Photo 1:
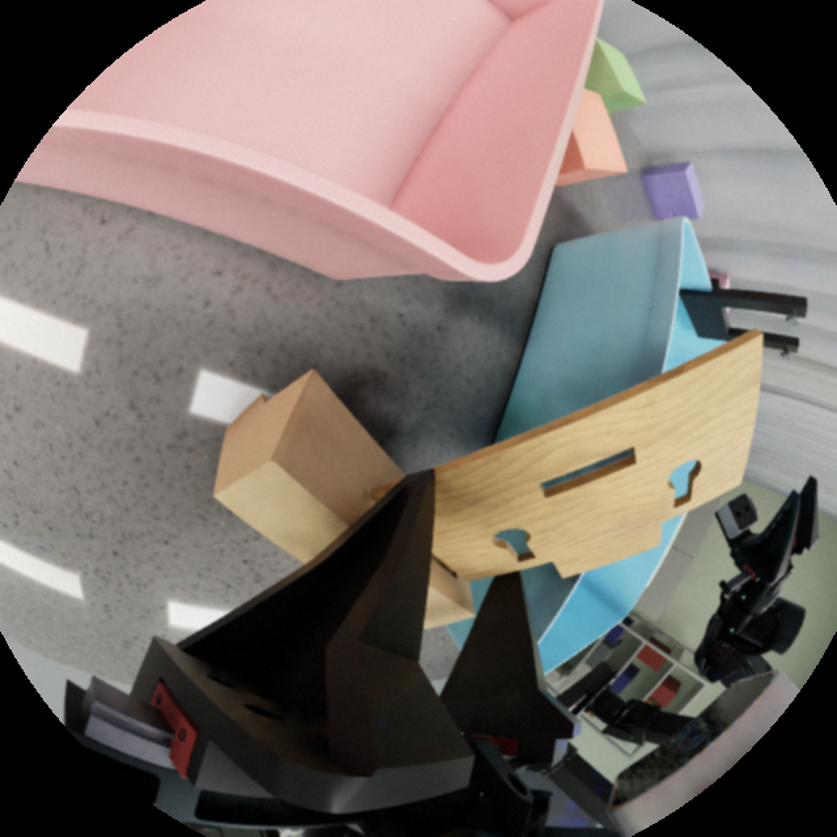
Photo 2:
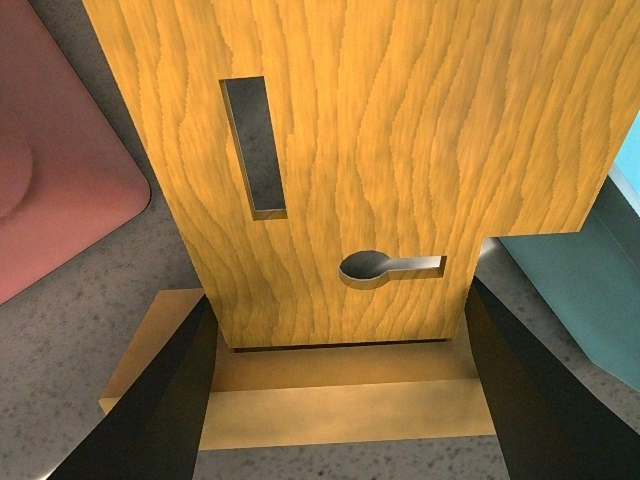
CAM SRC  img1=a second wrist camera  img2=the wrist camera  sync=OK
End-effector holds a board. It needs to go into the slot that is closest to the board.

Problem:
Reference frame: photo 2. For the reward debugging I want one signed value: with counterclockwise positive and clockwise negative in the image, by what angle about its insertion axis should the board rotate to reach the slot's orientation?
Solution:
2°

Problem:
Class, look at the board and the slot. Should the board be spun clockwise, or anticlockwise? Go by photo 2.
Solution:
anticlockwise

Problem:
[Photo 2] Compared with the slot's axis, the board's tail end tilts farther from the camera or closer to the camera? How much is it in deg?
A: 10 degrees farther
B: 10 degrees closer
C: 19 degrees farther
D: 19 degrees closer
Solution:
B

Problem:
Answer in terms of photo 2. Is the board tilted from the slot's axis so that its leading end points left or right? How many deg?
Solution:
right, 1 degree

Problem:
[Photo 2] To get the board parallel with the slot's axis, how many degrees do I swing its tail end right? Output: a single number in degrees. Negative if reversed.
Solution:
+1

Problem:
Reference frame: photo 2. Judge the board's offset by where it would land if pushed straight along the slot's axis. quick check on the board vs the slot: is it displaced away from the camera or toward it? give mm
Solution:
toward the camera, 2.2 mm

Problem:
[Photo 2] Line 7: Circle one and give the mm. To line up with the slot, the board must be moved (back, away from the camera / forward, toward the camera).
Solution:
Back, away from the camera, 2.2 mm
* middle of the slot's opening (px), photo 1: (418, 543)
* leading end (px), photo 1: (426, 544)
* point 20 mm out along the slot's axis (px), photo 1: (463, 526)
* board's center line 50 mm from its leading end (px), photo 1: (551, 509)
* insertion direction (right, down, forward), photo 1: [-0.86, 0.45, 0.25]
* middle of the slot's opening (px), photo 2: (340, 341)
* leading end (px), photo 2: (340, 338)
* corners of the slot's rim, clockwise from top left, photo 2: (232, 342), (448, 330), (452, 341), (229, 353)
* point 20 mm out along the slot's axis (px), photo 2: (339, 294)
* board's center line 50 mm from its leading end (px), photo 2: (331, 212)
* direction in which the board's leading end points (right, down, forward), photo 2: [0.08, 0.76, 0.65]
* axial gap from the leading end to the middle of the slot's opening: 3.9 mm
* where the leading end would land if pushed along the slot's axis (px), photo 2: (340, 346)
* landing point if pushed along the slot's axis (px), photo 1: (418, 547)

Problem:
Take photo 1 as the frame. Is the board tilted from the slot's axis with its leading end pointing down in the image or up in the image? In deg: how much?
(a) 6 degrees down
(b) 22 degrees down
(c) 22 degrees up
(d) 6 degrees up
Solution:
d
